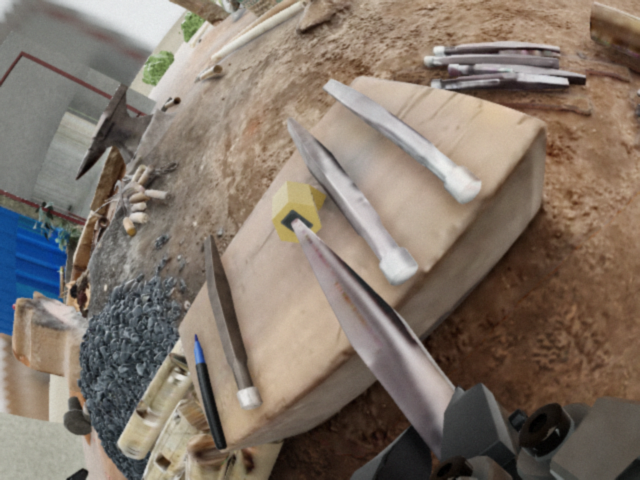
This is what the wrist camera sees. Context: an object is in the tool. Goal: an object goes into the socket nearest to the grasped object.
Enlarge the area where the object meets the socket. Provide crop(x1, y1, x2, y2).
crop(250, 160, 390, 300)
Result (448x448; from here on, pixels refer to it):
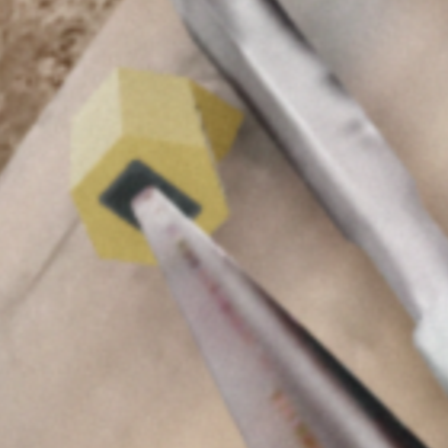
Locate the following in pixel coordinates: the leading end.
(161, 214)
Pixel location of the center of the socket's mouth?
(150, 204)
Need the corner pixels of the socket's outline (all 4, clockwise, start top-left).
(137, 163), (197, 208), (163, 243), (103, 200)
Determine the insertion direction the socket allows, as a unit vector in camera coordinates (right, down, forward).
[-0.13, -0.53, 0.84]
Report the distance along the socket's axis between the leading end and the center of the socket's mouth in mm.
19.4 mm
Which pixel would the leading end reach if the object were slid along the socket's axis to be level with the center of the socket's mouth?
(155, 168)
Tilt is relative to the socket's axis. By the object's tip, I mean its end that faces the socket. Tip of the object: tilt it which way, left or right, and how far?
16° to the right
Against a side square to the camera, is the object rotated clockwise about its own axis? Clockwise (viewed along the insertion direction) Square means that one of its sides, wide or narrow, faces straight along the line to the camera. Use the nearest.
No
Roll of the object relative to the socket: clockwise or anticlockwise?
Clockwise
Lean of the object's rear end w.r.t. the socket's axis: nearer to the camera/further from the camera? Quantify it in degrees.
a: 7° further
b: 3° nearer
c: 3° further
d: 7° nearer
c
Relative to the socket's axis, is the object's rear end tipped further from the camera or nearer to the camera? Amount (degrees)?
3° further
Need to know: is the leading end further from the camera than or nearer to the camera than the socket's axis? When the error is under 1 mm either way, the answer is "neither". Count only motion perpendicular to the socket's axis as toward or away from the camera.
Nearer
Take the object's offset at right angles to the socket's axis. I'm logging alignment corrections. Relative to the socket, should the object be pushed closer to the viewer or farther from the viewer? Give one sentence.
It should be pushed farther from the viewer.
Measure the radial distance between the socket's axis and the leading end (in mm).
8.5
